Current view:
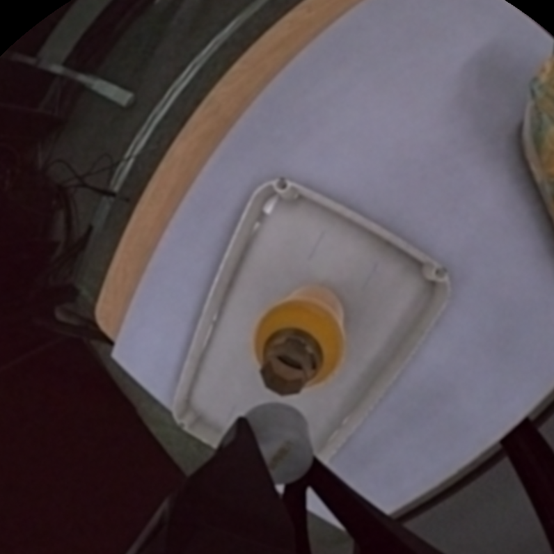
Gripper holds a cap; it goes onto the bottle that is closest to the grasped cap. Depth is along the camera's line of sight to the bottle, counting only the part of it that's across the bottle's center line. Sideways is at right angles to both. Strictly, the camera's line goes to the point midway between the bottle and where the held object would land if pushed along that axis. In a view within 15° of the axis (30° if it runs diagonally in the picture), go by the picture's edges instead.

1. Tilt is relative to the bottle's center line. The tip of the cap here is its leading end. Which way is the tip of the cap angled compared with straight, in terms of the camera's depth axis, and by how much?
Away from the camera, 8°
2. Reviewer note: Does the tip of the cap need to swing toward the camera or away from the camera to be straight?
The tip needs to swing 8° toward the camera.
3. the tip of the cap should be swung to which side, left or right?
right
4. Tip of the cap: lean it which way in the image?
Right
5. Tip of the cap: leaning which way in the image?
Left
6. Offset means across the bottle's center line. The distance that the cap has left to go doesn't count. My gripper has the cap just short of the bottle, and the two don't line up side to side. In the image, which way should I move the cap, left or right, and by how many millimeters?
Left, 6.7 mm
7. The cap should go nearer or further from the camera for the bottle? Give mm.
Nearer, 11.0 mm.
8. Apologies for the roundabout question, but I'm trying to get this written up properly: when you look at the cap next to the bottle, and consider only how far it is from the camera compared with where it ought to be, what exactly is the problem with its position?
It's too far from the camera
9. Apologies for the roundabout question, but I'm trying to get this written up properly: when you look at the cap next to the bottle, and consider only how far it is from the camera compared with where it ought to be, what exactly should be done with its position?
Move it closer to the camera
